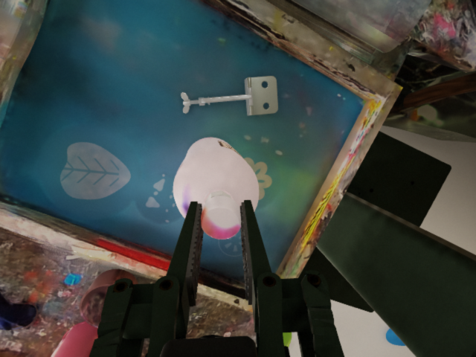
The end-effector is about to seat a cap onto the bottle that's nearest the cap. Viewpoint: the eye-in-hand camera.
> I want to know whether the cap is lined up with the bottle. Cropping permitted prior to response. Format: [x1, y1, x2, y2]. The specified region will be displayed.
[180, 170, 280, 270]
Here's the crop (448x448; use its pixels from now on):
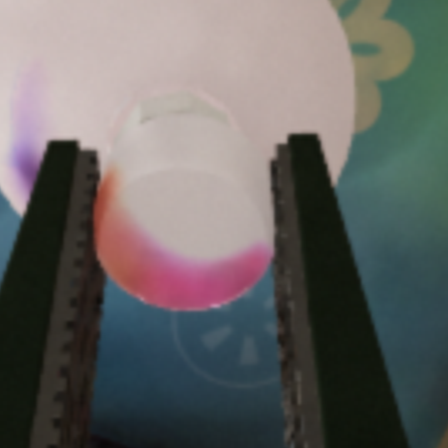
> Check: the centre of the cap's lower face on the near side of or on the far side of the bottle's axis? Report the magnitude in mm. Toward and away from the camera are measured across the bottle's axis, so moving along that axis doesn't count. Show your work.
Leading end at (186, 190), bottle at (180, 169)
Gap along the axis ≈ 17.4 mm
Pushed straight on, it lands at (179, 158)
Its miss has a component of 11.6 px to the near side
Scale that way ≈ 5.52 px/mm
Offset = 11.6 / 5.52 = 2.1 mm
Final answer: Near side, 2.1 mm
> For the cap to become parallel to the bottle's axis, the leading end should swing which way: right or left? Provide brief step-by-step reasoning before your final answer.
Leading end at (186, 190)
10 mm back along its center line: (185, 220)
If it were straight, that would be at (191, 211)
The difference has a component of 7.8 px left
At about 6.62 px/mm, that's 7.8 / 6.62 = 1.2 mm
Its tail end leans asin(1.2 / 10) = 7° that way, so its leading end points right
Final answer: Left
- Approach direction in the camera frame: [-0.13, -0.20, 0.97]
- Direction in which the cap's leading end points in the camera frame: [-0.04, -0.34, 0.94]
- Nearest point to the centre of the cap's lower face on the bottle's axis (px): (187, 203)
